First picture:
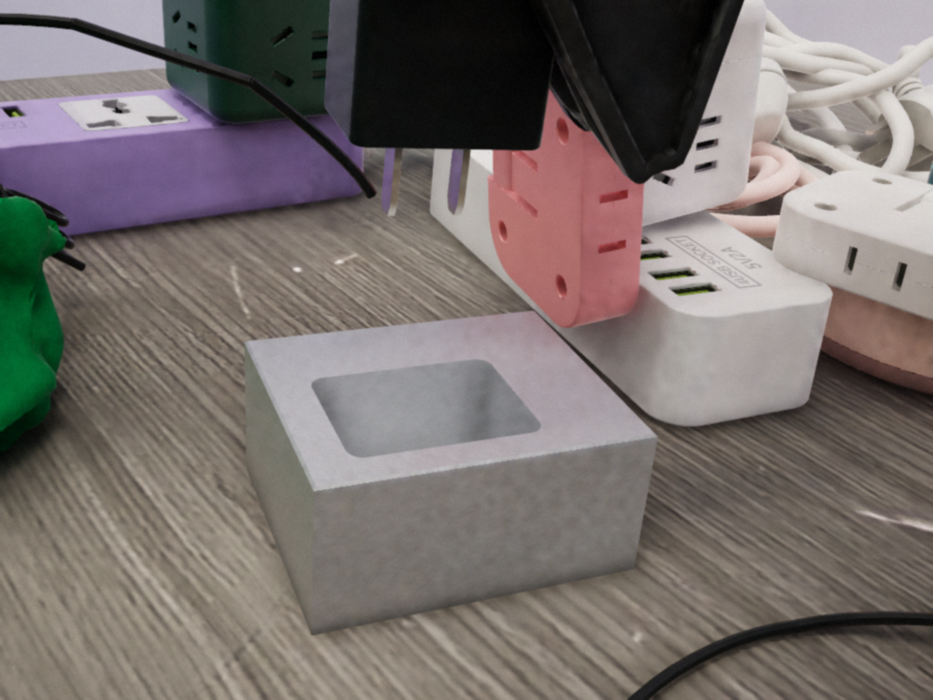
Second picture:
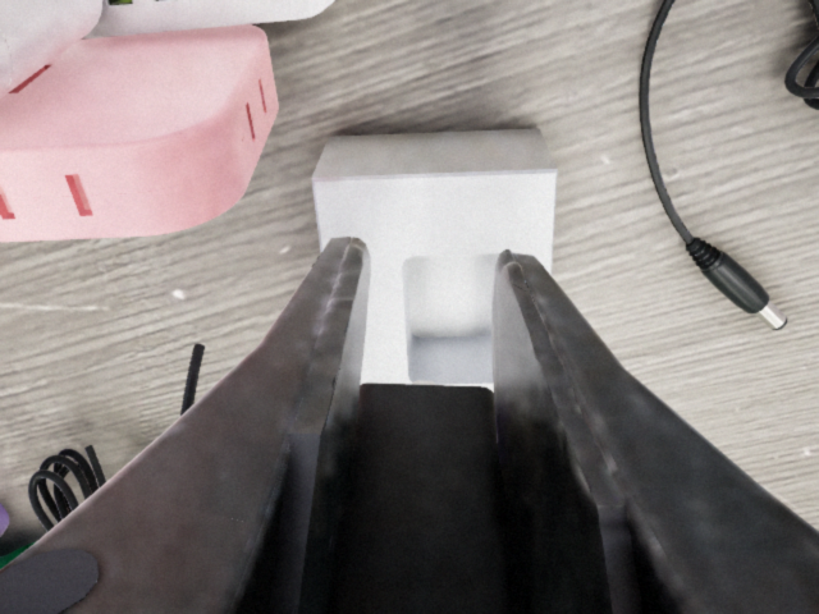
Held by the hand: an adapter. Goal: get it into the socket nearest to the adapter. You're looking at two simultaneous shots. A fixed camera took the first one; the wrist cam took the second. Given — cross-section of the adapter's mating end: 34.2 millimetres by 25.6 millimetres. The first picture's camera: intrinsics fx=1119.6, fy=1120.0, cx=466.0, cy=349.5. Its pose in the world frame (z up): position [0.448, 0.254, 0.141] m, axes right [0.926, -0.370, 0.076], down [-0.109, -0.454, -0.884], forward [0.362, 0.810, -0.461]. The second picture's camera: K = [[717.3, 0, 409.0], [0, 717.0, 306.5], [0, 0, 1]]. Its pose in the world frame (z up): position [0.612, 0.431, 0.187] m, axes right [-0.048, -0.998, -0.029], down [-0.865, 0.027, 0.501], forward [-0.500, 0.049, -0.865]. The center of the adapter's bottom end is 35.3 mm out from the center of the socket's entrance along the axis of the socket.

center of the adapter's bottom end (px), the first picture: (421, 212)
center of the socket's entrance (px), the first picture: (424, 404)
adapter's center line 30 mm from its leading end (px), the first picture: (438, 49)
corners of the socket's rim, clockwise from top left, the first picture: (307, 379), (486, 357), (546, 430), (350, 459)
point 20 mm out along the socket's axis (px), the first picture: (430, 310)
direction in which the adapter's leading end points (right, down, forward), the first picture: [-0.11, 0.89, 0.44]
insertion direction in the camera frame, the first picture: [-0.08, 0.88, 0.46]
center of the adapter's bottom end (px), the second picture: (423, 408)
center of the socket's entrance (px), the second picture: (463, 322)
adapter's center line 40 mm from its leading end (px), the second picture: (420, 555)
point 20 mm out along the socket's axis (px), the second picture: (466, 368)
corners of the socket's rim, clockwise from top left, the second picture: (401, 256), (525, 252), (520, 382), (408, 385)
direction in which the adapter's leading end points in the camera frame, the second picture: [0.03, -0.46, 0.89]
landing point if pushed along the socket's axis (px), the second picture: (425, 321)
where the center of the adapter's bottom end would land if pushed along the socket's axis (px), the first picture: (411, 379)
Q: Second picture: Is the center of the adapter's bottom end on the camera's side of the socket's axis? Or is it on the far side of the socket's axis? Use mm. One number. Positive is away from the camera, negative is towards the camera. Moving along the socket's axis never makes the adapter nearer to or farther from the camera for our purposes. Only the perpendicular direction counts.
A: -0.8
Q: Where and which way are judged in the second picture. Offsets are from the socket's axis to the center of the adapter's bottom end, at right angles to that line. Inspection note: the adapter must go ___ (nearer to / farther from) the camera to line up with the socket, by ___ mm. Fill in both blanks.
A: Farther from, 0.8 mm
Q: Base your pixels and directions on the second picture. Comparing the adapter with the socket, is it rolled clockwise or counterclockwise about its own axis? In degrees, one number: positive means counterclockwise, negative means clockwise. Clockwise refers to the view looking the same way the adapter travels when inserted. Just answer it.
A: -3.8
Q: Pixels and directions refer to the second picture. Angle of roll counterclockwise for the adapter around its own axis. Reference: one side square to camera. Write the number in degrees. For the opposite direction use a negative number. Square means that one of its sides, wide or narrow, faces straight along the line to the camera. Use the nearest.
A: -0.5
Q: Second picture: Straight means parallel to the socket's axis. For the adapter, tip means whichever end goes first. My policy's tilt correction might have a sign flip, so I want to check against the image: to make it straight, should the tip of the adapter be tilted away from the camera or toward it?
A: The tip should be tilted toward the camera.
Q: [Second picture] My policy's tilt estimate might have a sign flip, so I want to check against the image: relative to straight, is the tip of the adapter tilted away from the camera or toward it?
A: The tip is tilted away from the camera.
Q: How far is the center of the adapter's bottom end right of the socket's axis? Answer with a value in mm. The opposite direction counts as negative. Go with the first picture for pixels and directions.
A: -2.8
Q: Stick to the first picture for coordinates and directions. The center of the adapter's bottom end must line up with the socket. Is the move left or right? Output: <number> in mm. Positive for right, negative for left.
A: 2.8
